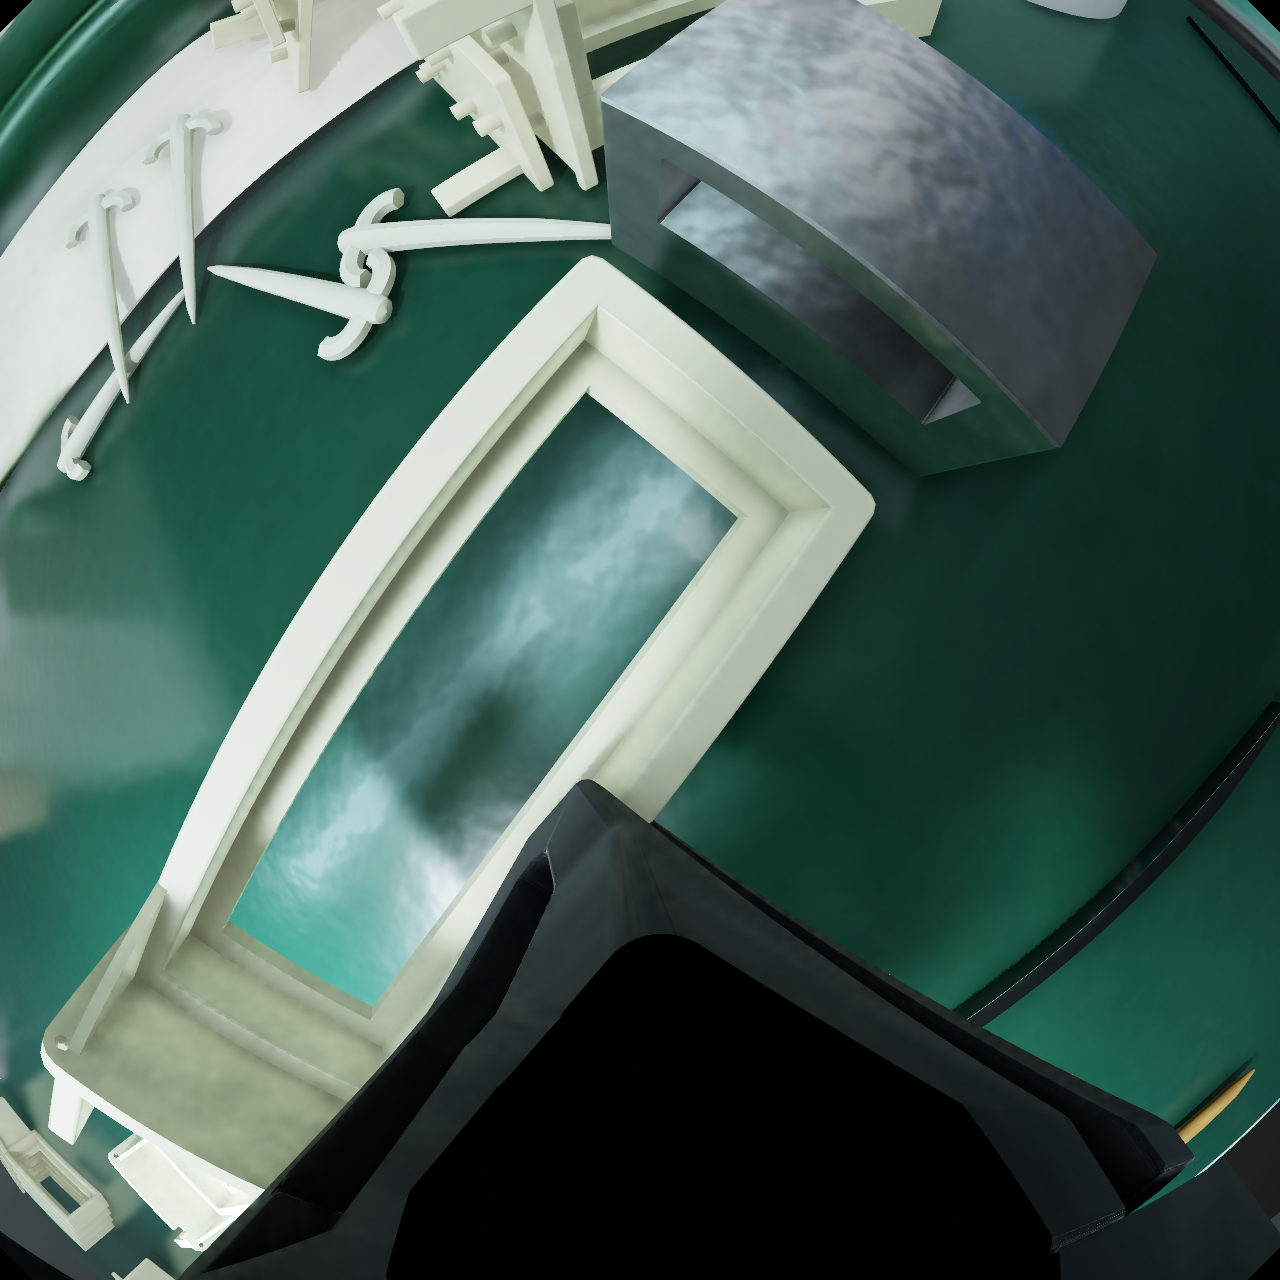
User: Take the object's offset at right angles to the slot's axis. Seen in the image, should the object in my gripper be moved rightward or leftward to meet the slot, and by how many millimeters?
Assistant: Rightward, 0.7 mm
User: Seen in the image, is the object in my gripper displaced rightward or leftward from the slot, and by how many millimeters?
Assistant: Leftward, 0.7 mm
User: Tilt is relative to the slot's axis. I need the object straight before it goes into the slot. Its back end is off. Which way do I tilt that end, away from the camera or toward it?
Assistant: Away from the camera.
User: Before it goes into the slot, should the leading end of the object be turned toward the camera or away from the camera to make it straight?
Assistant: toward
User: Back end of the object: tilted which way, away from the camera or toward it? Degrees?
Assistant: Toward the camera, 8°
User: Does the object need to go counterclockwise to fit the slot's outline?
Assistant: Yes
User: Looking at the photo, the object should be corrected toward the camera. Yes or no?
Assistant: Yes
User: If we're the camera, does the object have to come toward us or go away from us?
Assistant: toward us
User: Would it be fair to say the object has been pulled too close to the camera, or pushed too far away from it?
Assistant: pushed
